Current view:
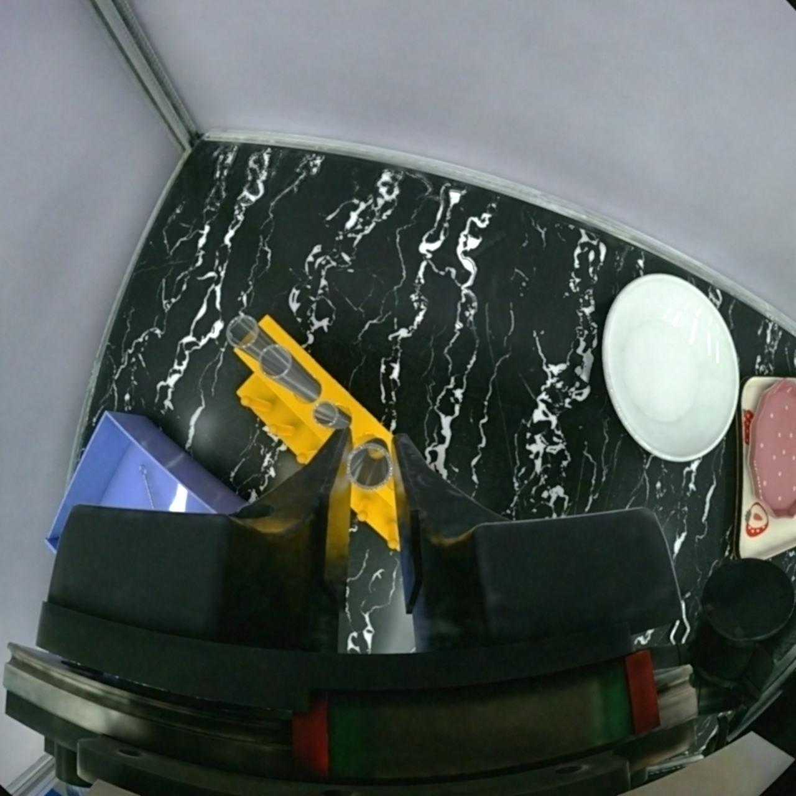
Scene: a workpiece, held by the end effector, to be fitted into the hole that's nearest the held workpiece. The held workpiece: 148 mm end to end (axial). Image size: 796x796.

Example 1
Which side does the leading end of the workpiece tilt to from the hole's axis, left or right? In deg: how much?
0 degrees
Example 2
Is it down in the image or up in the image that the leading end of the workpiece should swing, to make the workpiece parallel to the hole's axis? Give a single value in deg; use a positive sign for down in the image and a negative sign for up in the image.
1
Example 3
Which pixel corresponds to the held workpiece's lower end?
(377, 448)
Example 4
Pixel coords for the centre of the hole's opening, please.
(368, 448)
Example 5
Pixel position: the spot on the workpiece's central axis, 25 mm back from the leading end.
(376, 449)
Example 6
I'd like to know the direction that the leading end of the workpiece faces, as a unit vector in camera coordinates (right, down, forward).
[-0.03, 0.08, 1.00]
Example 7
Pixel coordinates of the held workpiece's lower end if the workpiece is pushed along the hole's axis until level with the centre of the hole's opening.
(377, 447)
